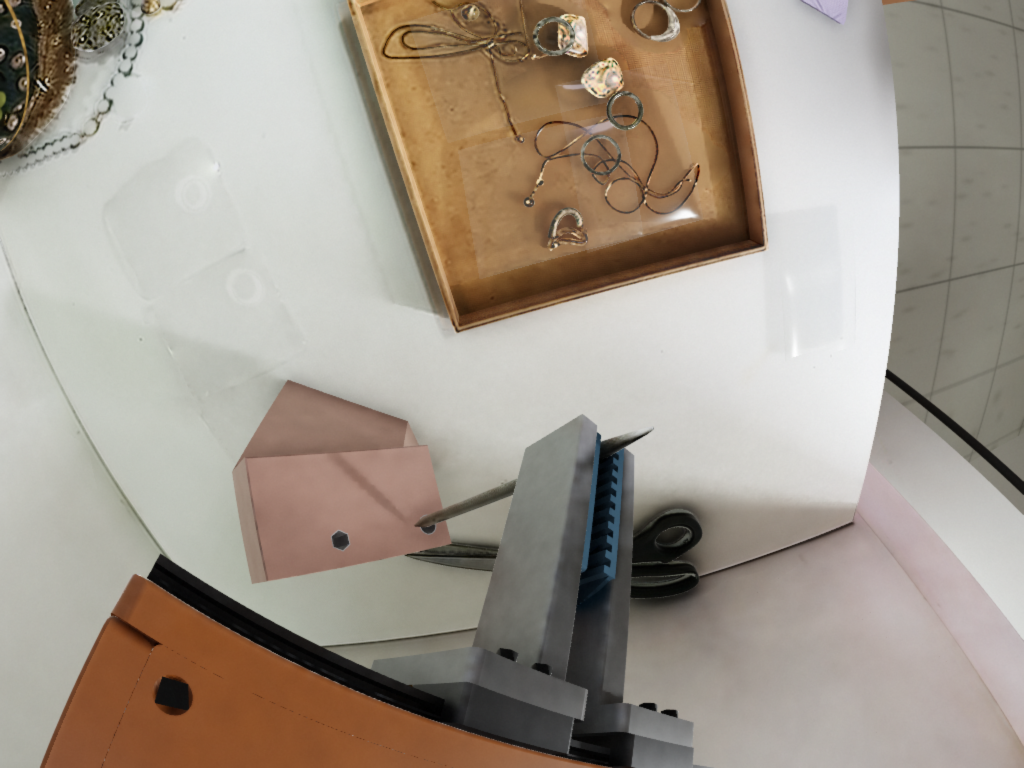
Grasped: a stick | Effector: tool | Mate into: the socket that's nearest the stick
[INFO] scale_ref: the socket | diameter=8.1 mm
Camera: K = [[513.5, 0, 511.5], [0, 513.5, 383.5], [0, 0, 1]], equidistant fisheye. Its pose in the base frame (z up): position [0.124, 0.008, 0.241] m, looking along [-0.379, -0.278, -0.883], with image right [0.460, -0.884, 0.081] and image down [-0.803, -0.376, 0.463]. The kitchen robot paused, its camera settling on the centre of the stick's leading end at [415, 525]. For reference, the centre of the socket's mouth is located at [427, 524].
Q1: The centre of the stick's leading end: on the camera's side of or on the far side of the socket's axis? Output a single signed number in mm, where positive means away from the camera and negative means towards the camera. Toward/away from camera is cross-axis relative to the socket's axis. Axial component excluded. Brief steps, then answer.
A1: Leading end at [415, 525], socket at [427, 524]
Gap along the axis ≈ 2.5 mm
Pushed straight in, it lands at [412, 526]
Its miss has a component of 15.5 px towards the camera
Scale that way ≈ 1.93 px/mm
Offset = 15.5 / 1.93 = 8.0 mm
Answer: -8.0

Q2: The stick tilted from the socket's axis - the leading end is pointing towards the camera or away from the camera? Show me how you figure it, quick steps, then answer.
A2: If it were straight, the stick would be seen about 33° from end-on
It's seen about 30° from end-on
Its back end leans 33 - 30 = 3° towards the camera, so its leading end points away from the camera
Answer: Away

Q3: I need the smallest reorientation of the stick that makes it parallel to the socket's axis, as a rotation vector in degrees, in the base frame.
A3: [2, 0, -3]

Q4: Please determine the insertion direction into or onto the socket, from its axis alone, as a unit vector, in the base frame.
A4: [-0.85, 0.26, -0.46]

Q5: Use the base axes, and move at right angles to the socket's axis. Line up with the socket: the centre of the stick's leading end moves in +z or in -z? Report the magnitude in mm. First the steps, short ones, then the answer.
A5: Move down in the image ≈ 1.2 mm, along [-0.52, -0.57, 0.64]
Move away from the camera ≈ 8.0 mm, along [0.10, -0.78, -0.62]
z: 1.2 × 0.64 + 8.0 × -0.62 = -4.2 mm
Answer: 4.2 mm -z

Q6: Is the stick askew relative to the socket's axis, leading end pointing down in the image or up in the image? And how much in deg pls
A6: 2 degrees down

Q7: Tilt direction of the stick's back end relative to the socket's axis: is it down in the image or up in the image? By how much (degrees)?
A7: 2 degrees up

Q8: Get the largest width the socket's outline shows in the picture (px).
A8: 19

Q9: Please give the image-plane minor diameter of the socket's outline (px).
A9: 15

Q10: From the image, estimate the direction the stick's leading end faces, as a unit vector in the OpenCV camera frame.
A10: [-0.61, 0.40, 0.68]

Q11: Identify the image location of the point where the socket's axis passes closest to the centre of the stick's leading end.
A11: [430, 523]

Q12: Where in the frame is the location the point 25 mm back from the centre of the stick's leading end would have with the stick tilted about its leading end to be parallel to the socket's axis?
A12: [448, 515]
